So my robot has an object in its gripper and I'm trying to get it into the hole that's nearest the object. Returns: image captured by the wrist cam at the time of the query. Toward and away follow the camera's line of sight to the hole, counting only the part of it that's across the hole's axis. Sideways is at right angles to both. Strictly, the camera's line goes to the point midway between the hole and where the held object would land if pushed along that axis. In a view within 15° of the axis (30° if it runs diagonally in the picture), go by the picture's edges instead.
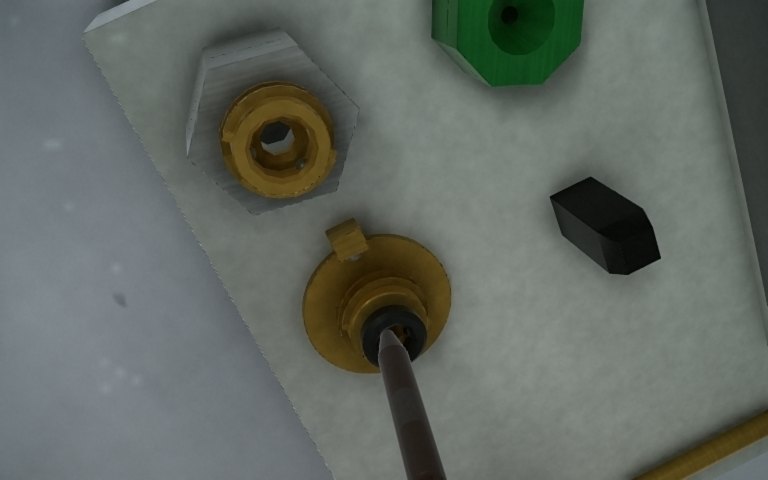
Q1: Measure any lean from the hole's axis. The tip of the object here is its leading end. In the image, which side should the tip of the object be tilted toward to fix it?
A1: Left
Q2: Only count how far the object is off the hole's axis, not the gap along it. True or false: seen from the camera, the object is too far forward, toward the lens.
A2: True
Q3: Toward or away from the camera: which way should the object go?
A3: Away from the camera
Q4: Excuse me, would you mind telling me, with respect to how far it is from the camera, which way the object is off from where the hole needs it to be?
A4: Too near the camera
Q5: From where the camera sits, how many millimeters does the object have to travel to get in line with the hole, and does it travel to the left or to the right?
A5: 1.2 mm, to the right
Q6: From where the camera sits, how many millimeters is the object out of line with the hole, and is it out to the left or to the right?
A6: 1.2 mm, to the left
